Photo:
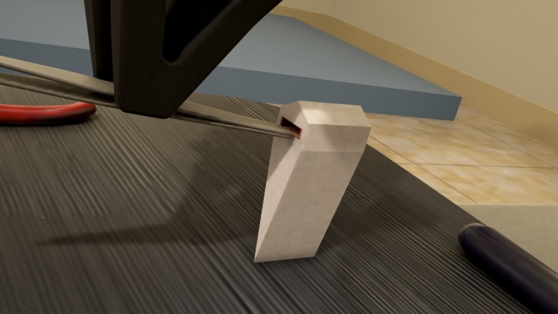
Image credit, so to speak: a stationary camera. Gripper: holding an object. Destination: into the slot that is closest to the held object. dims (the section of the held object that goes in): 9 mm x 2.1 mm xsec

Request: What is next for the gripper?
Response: Swing the object's tail end 7 degrees toward the bottom of the picture and 8 degrees to the far side, pivoting on its leading end. Shift the object 2 mm toward the top of the picture and 1 mm to the near side. Then guide it straight in.
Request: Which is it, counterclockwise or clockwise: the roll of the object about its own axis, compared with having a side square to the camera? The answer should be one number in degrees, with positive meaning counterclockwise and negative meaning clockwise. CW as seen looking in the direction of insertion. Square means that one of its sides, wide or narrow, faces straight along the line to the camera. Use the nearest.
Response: -15
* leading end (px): (287, 132)
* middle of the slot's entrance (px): (290, 127)
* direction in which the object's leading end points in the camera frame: [0.71, 0.12, 0.69]
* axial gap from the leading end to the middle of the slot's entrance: 1 mm
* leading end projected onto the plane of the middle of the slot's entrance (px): (289, 132)
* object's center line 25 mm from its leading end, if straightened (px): (218, 129)
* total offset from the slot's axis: 2 mm
